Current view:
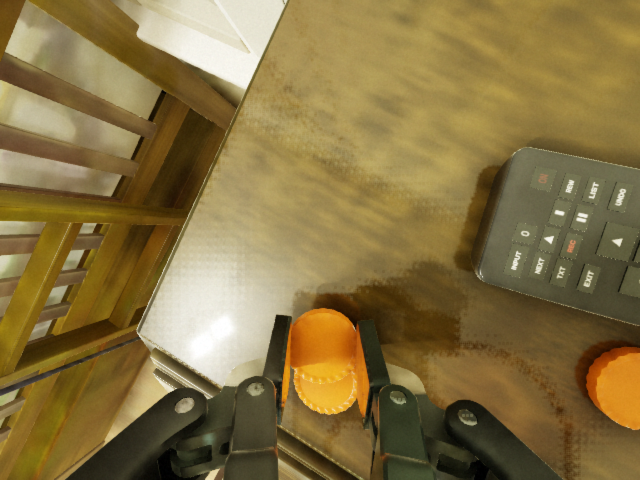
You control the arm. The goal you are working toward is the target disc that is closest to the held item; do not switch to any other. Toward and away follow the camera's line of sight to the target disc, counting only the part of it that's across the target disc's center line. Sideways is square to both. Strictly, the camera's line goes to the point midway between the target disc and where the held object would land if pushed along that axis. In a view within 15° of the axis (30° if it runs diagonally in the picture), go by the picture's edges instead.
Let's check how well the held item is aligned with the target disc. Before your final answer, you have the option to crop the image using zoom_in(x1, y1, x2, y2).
zoom_in(170, 170, 430, 430)
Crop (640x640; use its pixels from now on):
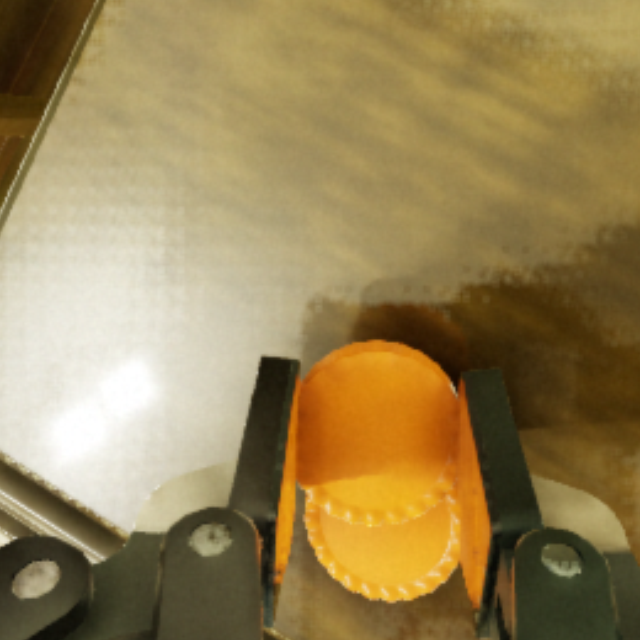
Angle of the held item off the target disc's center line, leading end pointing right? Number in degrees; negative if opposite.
-11
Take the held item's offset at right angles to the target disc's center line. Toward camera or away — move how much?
20 mm away from the camera.
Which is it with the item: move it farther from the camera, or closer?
Move it farther from the camera, 20 mm.
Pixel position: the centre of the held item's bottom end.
(376, 424)
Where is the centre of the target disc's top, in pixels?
(383, 521)
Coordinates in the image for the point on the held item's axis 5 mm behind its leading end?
(376, 435)
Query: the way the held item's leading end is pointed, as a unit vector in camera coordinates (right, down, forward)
[0.00, -0.09, 1.00]
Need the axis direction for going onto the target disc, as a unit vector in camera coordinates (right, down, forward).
[0.18, -0.05, 0.98]
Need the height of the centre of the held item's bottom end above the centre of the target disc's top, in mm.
6
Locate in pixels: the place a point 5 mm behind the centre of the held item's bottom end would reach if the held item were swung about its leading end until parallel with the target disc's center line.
(371, 434)
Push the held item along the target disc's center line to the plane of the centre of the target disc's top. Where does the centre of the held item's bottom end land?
(381, 412)
